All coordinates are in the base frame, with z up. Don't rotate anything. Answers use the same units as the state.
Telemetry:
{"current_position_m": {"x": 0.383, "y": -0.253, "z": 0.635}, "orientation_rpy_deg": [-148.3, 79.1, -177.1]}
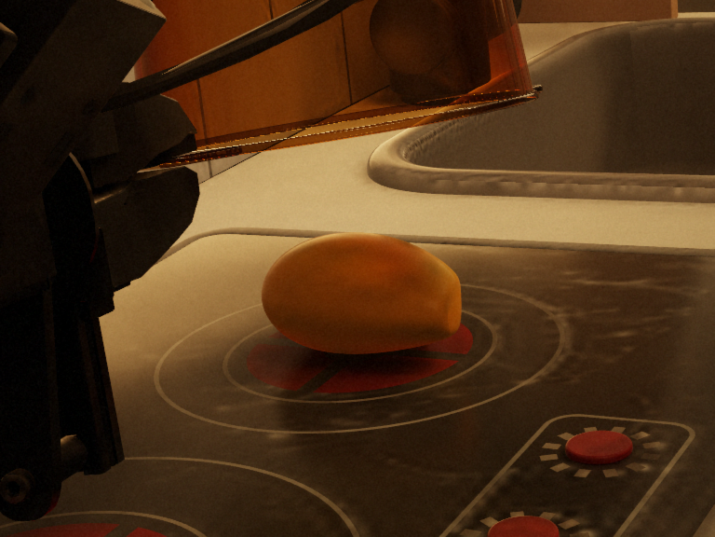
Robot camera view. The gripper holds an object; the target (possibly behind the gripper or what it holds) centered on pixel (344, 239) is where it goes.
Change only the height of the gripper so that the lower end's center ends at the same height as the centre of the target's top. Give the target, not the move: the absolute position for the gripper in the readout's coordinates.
{"x": 0.383, "y": -0.253, "z": 0.610}
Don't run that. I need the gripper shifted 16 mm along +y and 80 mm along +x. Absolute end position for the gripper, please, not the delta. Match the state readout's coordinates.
{"x": 0.463, "y": -0.237, "z": 0.635}
